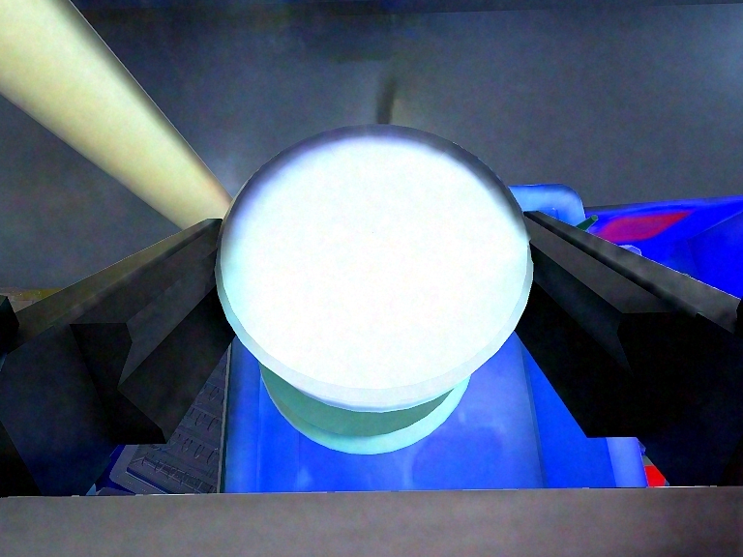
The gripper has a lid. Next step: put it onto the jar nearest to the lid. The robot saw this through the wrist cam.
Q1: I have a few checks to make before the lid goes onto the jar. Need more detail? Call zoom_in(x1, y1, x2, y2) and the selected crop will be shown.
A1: zoom_in(220, 127, 650, 557)
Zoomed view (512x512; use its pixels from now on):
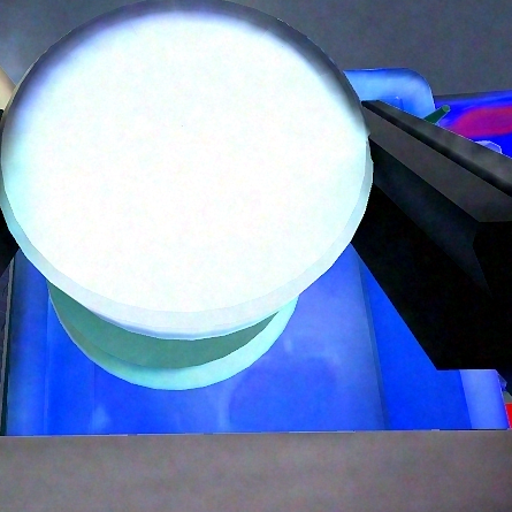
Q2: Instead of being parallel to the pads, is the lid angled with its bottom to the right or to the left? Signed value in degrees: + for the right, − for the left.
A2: 0
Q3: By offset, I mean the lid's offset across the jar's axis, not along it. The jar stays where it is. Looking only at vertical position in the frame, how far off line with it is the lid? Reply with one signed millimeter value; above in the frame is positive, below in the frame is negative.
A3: +9 mm
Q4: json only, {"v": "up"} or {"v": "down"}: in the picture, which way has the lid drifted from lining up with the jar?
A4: {"v": "up"}
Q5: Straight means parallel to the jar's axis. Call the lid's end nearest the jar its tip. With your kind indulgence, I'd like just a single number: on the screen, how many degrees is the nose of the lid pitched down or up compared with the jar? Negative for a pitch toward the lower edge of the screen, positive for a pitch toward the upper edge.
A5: -9°
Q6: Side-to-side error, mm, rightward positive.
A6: 3 mm
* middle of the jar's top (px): (170, 227)
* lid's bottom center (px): (183, 176)
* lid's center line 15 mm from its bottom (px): (182, 140)
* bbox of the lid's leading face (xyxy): [28, 56, 340, 338]
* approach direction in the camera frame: [0.01, 0.28, 0.96]
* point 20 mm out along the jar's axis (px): (166, 208)
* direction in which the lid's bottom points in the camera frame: [0.02, 0.43, 0.90]
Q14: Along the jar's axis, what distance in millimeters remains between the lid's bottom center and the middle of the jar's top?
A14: Unclear from nearly end-on: about 8 to 19 mm. A look from the side would help.
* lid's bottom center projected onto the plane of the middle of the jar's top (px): (183, 188)
